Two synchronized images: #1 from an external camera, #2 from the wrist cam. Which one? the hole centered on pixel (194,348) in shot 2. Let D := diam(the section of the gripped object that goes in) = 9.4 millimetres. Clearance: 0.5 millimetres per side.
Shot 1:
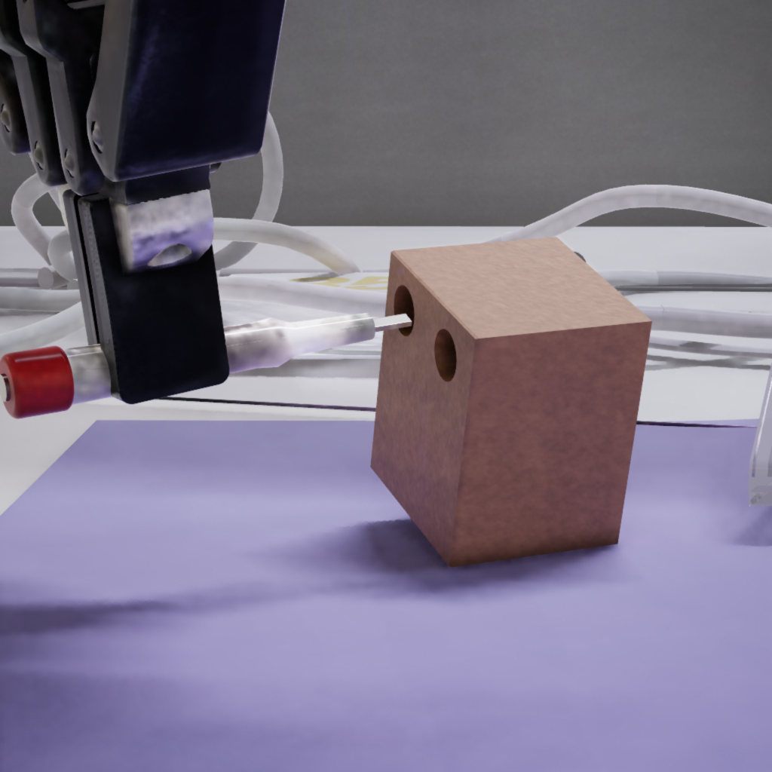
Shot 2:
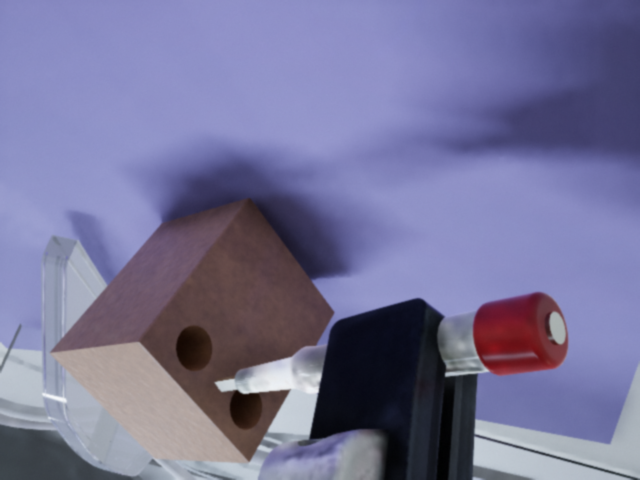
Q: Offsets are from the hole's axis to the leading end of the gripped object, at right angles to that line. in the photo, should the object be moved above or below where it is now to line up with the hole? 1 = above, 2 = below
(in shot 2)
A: 1
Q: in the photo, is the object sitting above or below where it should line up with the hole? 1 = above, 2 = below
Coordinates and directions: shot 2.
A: 2
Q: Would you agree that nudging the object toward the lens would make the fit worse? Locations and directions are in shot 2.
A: No
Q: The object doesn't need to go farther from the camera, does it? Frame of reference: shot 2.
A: No, it doesn't.
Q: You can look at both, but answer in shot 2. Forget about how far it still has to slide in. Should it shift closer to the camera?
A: Yes
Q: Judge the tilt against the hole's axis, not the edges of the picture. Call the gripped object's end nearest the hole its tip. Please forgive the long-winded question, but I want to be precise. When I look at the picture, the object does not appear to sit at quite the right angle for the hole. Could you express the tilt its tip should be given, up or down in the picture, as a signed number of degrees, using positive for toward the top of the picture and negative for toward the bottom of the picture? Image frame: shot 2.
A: +4°
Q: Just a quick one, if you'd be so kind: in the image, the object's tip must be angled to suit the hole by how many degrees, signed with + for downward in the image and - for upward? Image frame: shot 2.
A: -4°
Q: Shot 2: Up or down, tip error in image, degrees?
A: Down 4°
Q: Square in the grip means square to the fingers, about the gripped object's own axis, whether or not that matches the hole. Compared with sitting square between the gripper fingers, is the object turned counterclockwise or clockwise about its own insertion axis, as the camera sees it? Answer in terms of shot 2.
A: Clockwise
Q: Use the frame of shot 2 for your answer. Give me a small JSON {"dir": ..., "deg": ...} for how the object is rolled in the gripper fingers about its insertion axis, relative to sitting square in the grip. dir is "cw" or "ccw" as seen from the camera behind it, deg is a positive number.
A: {"dir": "cw", "deg": 25}
